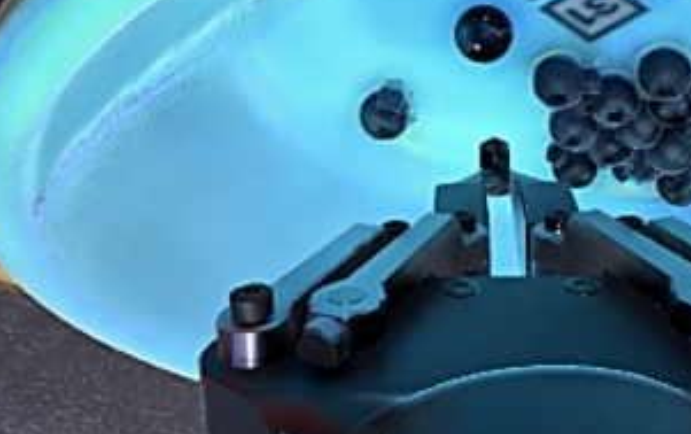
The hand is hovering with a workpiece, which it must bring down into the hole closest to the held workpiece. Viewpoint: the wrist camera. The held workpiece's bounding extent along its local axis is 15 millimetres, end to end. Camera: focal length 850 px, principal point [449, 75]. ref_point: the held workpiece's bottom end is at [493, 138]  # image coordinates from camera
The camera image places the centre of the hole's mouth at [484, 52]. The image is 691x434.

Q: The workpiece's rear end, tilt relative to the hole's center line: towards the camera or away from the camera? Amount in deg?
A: away, 3°
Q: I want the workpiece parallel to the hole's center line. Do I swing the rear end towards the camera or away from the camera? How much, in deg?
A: towards, 3°
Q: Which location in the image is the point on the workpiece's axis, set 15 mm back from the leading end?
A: [496, 188]
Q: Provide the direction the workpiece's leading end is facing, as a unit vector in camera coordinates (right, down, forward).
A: [-0.02, -0.85, 0.52]
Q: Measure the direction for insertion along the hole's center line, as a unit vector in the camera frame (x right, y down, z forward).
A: [-0.01, -0.82, 0.57]
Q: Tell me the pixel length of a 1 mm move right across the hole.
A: 3.3
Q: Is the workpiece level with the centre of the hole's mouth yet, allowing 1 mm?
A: no
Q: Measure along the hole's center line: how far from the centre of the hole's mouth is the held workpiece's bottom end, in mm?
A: 30.9 mm
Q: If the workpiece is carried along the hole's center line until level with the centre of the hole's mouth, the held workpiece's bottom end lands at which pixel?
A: [489, 49]
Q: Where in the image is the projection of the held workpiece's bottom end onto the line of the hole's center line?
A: [487, 142]
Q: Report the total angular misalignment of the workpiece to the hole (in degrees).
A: 3°
